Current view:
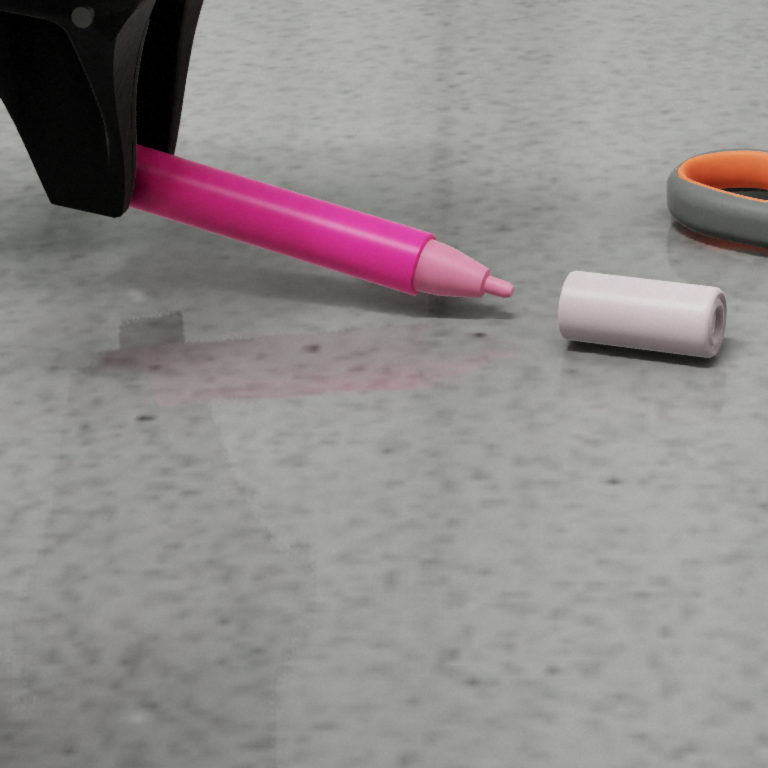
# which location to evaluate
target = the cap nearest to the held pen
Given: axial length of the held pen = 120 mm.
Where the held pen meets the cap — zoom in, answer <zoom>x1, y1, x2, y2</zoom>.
<zoom>390, 190, 630, 430</zoom>
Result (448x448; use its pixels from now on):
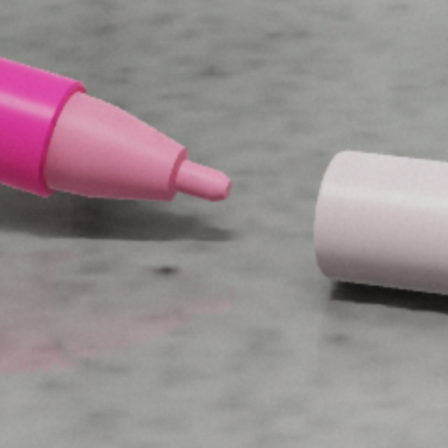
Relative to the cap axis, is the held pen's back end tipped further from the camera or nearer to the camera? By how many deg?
6° nearer
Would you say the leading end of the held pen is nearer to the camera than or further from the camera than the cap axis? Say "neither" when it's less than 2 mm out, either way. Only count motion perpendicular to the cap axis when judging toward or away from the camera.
further
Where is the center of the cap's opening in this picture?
[336, 214]
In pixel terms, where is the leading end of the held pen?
[228, 190]
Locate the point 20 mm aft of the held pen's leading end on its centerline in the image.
[83, 145]
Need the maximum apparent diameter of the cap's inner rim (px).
115
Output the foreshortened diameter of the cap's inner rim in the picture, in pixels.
37
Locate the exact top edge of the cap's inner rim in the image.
[343, 157]
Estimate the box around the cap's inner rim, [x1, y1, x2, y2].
[316, 157, 356, 272]
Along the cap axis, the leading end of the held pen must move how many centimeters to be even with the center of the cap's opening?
1.69 cm
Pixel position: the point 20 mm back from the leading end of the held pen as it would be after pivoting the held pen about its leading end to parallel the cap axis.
[83, 172]
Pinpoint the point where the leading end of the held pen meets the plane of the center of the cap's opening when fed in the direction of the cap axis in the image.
[353, 205]
